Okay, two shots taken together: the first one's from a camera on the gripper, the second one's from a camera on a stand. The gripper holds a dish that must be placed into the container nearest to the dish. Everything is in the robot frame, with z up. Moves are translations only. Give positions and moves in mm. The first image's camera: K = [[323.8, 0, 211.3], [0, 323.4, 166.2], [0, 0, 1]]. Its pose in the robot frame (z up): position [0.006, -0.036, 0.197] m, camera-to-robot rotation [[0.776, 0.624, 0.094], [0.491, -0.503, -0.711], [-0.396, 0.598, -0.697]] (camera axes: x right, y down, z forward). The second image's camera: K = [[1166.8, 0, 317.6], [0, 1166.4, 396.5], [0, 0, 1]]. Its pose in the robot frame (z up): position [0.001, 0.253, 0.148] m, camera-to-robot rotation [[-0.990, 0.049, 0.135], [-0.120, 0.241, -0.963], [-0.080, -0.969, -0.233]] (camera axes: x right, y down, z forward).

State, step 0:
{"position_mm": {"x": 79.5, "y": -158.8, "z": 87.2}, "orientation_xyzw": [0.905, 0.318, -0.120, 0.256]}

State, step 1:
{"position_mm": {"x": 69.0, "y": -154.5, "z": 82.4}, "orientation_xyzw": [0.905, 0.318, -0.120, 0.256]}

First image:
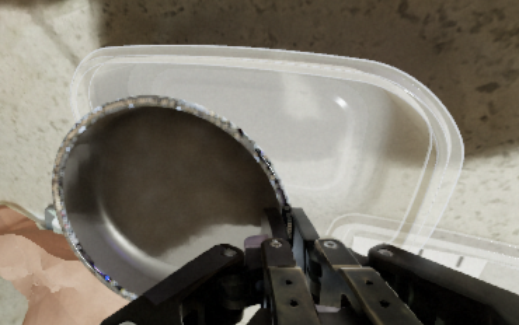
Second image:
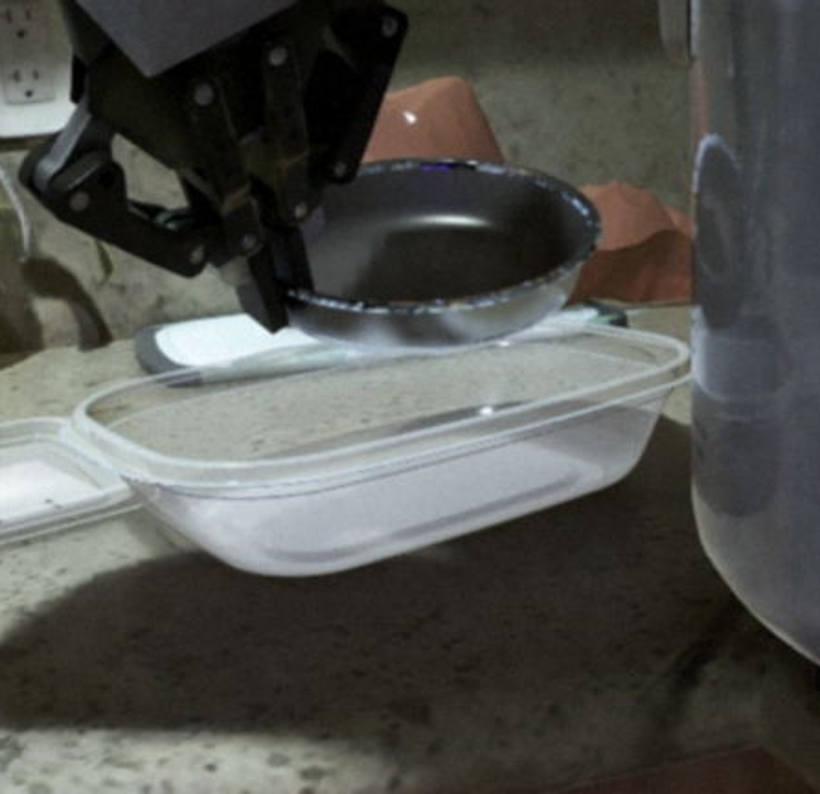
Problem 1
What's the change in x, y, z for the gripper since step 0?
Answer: {"x": -10.5, "y": 4.3, "z": -4.8}
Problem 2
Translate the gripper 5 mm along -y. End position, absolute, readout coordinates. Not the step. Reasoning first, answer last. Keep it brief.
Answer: Now at {"x": 69.0, "y": -154.5, "z": 82.4}
Move by {"x": 0.0, "y": -5.0, "z": 0.0}
x: 69.0 + 0.0 = 69.0
y: -154.5 - 5.0 = -159.5
z: 82.4 + 0.0 = 82.4
Answer: {"x": 69.0, "y": -159.5, "z": 82.4}
